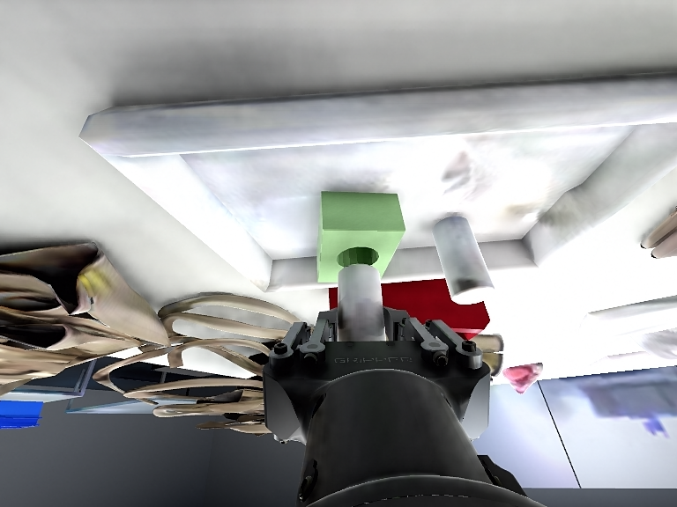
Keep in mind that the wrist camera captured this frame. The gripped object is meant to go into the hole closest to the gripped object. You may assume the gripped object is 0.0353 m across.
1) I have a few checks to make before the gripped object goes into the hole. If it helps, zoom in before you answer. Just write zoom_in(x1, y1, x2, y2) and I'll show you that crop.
zoom_in(280, 220, 430, 370)
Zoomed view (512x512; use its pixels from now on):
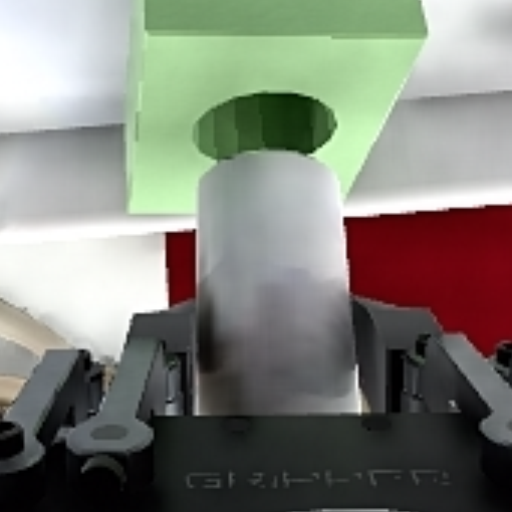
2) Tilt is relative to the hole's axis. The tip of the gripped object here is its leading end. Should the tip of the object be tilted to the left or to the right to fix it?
The tip should be tilted to the left.
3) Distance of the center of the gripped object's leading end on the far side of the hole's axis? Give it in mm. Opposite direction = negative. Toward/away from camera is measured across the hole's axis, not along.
-2
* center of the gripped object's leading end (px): (267, 180)
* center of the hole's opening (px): (264, 131)
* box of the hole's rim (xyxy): [191, 91, 337, 166]
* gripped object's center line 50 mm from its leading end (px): (276, 377)
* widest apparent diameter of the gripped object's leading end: 137 px
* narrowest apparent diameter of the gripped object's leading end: 64 px
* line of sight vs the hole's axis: 59 degrees
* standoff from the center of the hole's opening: 15 mm
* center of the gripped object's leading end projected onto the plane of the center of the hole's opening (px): (261, 128)
